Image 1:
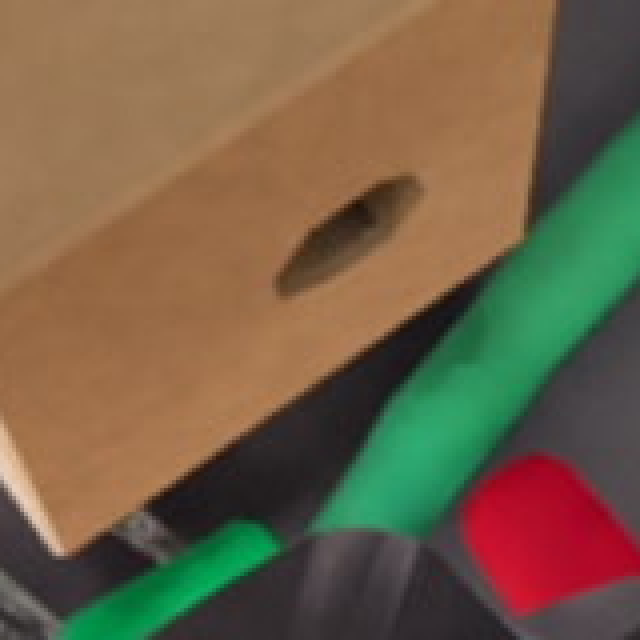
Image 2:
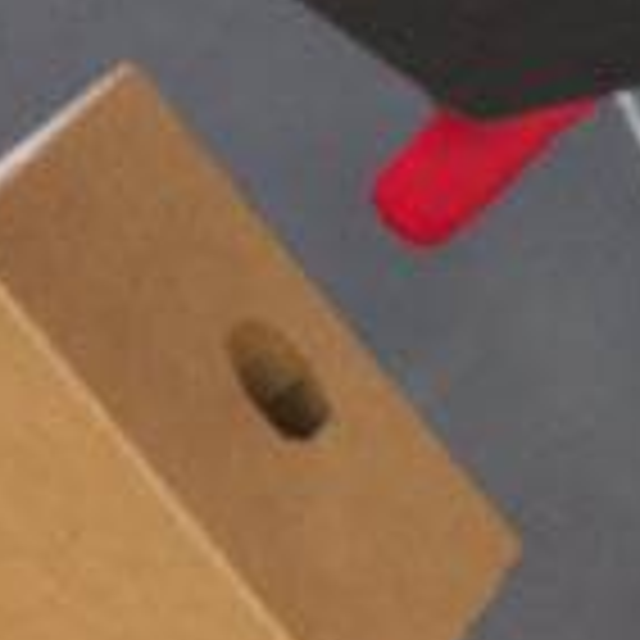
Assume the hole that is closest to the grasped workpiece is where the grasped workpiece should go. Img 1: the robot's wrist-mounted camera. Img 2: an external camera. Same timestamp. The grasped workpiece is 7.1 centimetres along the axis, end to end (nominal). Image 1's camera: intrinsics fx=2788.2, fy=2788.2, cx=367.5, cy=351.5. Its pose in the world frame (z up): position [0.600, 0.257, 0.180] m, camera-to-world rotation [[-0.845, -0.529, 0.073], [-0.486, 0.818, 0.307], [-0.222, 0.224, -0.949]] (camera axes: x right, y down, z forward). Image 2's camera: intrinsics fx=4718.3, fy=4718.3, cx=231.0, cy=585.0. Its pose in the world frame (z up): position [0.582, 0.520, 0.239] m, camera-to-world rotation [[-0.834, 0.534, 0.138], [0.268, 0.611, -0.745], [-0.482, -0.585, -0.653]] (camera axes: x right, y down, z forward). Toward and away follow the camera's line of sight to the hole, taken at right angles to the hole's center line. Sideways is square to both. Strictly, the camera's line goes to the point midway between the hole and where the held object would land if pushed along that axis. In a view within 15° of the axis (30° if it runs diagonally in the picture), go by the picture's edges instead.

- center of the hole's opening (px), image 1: (350, 236)
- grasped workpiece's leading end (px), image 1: (494, 476)
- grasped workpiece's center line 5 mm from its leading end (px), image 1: (557, 564)
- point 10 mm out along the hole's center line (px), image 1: (475, 397)
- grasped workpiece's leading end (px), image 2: (396, 222)
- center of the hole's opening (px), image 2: (280, 381)
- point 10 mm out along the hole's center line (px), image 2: (397, 298)
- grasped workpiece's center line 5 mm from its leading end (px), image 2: (450, 173)
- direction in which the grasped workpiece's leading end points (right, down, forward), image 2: [-0.63, 0.54, 0.56]
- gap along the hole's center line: 14.4 mm
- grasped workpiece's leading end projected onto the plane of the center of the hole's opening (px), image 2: (227, 345)
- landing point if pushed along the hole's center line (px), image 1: (307, 234)
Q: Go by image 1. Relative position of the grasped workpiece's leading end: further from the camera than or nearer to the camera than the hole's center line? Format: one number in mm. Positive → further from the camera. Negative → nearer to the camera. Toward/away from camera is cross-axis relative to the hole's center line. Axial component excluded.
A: -4.5
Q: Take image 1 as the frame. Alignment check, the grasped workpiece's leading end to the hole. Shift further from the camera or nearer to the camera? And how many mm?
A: 4.5 mm further
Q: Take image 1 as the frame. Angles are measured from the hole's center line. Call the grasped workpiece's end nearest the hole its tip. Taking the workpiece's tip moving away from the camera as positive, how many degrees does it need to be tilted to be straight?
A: -6°
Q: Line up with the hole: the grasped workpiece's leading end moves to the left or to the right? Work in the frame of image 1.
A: right
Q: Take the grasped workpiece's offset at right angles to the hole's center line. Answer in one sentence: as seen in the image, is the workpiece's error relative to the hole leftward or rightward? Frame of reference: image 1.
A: Its error is leftward.
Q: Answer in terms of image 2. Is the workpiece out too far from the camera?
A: No
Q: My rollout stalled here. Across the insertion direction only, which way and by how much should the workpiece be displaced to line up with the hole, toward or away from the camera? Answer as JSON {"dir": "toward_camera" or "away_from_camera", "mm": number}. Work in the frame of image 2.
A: {"dir": "away_from_camera", "mm": 2.8}
